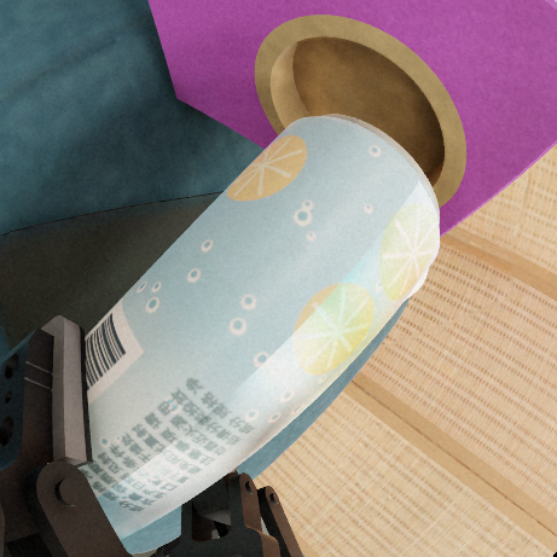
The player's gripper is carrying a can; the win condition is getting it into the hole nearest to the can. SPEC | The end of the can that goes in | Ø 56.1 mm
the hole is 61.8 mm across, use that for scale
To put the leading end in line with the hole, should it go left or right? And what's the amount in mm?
left, 14.3 mm
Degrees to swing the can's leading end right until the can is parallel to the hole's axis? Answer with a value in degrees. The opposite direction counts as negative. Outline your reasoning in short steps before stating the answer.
Leading end at [370, 181]
50 mm back along its center line: [255, 307]
If it were straight, that would be at [268, 316]
The difference has a component of 14.1 px left
At about 3.86 px/mm, that's 14.1 / 3.86 = 3.7 mm
Its tail end leans asin(3.7 / 50) = 4° that way, so its leading end points right
Final answer: -4
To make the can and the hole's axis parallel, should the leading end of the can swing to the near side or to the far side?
far side
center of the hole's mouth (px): [351, 127]
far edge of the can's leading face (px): [348, 205]
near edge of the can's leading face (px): [404, 144]
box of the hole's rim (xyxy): [270, 36, 444, 201]
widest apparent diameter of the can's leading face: 169 px
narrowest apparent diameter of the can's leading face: 81 px
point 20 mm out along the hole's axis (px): [319, 166]
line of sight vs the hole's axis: 47°
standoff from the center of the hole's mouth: 11.6 mm
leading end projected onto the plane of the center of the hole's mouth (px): [386, 157]
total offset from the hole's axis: 14.3 mm
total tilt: 9°
